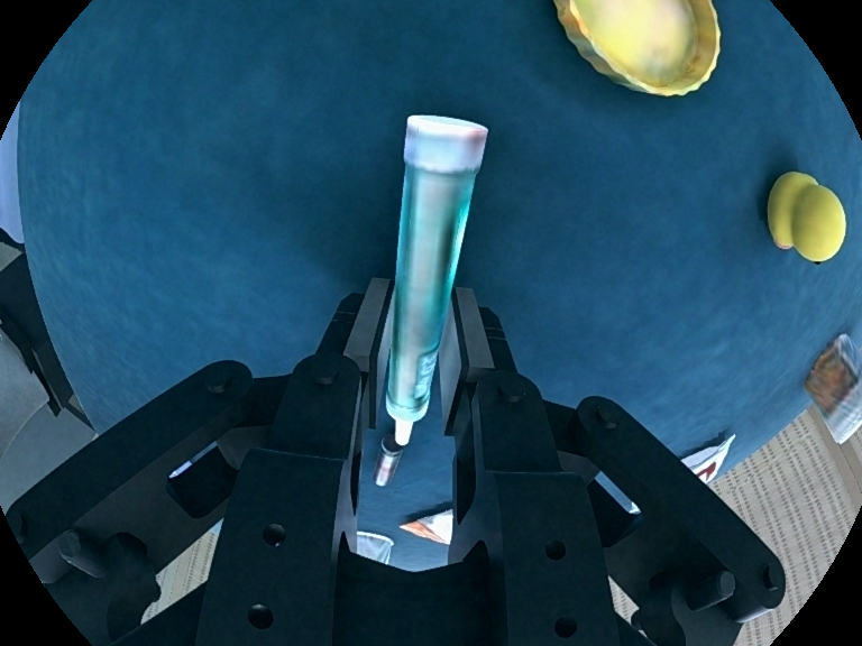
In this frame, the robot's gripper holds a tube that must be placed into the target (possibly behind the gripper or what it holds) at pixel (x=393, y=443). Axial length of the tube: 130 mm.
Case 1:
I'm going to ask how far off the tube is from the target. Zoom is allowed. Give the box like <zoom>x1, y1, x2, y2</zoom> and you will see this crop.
<zoom>340, 380, 460, 500</zoom>
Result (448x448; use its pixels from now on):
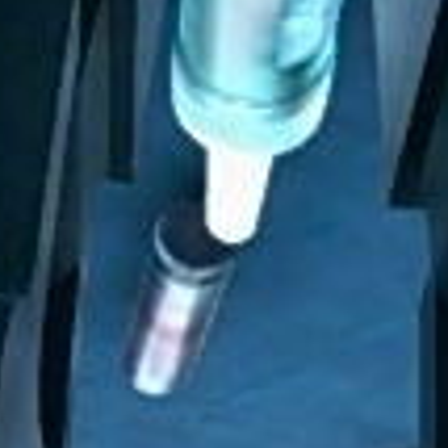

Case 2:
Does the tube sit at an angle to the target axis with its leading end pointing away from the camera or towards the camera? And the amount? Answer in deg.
6° away

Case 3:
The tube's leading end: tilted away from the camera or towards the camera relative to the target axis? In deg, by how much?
6° away

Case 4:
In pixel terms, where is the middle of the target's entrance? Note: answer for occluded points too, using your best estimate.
(198, 235)

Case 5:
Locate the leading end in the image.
(231, 220)

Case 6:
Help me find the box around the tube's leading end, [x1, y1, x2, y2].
[206, 199, 255, 242]

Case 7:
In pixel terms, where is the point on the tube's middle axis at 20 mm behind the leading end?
(241, 143)

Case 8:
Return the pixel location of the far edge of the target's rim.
(208, 206)

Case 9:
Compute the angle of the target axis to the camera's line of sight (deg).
30

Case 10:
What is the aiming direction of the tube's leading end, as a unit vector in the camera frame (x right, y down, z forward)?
[-0.13, 0.72, 0.68]

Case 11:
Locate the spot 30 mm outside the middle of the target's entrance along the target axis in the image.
(239, 105)

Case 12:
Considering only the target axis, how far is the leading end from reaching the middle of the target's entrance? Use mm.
5.5 mm

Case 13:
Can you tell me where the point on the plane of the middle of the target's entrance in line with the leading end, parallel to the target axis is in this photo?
(223, 241)
